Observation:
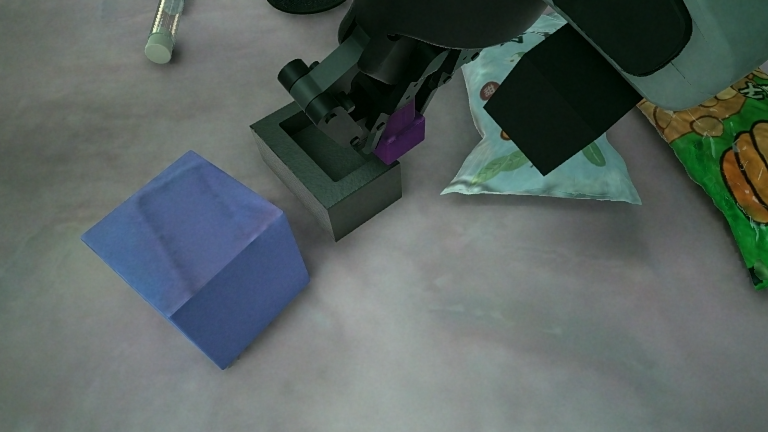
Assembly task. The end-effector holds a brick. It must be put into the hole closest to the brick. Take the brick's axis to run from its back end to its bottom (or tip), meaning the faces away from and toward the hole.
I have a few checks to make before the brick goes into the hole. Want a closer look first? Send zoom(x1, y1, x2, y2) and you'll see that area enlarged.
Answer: zoom(190, 0, 530, 340)
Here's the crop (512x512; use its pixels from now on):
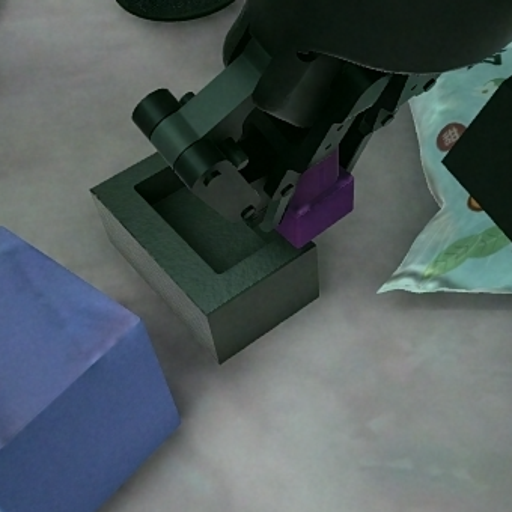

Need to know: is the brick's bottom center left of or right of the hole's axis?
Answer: Right

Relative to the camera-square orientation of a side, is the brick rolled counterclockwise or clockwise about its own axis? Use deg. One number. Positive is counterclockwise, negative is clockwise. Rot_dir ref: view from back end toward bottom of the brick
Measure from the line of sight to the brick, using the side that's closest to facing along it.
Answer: 35.6

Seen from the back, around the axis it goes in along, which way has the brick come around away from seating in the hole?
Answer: Counterclockwise

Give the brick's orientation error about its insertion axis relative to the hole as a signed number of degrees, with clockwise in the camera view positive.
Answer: -1.7°

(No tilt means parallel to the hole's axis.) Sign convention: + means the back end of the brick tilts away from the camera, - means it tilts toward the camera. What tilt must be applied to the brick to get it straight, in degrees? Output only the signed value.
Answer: +3.4

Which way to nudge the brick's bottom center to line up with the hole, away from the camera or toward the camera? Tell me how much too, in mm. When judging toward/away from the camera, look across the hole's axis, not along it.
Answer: Toward, 1.9 mm

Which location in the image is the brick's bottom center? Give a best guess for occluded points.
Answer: (275, 184)

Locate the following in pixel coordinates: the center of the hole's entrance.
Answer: (204, 210)

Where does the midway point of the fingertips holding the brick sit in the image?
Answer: (293, 177)

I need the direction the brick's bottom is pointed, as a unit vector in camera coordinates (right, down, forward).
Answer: [0.05, 0.52, 0.85]

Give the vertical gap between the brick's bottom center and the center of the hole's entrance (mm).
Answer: 6.3 mm

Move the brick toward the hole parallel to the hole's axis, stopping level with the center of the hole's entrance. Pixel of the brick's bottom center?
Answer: (276, 195)
